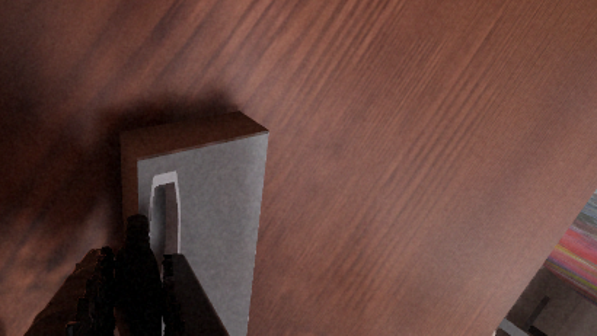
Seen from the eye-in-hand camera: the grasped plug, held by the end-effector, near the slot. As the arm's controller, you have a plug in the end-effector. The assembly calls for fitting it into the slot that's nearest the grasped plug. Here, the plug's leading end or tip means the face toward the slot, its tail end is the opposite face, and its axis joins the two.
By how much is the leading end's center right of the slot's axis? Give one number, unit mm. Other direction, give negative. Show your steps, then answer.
Leading end at [128, 281], slot at [164, 248]
Gap along the axis ≈ 4.2 mm
Pushed straight in, it lands at [123, 268]
Its miss has a component of 45.7 px left
Scale that way ≈ 3.65 px/mm
Offset = 45.7 / 3.65 = 12.5 mm
Answer: -12.5
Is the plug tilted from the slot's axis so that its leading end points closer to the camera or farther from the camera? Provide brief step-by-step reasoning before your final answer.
If it were straight, the plug would be seen about 50° from end-on
It's seen about 41° from end-on
Its tail end leans 50 - 41 = 9° closer to the camera, so its leading end points farther from the camera
Answer: Farther
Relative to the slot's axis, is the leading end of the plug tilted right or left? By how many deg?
Left, 4 deg
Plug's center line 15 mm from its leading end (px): [147, 324]
